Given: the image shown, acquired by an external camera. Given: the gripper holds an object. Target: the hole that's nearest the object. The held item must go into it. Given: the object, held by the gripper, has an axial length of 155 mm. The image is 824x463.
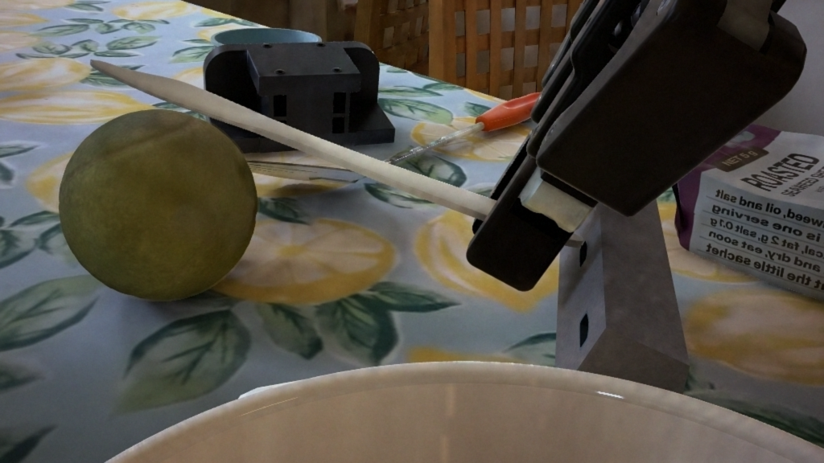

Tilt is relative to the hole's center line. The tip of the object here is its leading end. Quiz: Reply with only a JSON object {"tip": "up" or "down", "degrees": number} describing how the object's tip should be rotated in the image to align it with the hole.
{"tip": "down", "degrees": 4}
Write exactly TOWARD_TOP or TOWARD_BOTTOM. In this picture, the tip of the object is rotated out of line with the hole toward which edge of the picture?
TOWARD_TOP
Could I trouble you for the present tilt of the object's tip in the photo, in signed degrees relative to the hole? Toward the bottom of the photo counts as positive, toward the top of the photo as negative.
-4°
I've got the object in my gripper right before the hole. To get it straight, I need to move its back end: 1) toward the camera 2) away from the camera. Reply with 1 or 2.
1
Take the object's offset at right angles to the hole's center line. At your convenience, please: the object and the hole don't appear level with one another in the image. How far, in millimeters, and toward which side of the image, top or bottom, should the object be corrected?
Toward the bottom, 2.4 mm
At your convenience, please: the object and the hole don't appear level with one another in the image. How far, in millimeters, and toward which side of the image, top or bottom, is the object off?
Toward the top, 2.4 mm
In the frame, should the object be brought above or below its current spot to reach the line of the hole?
Below
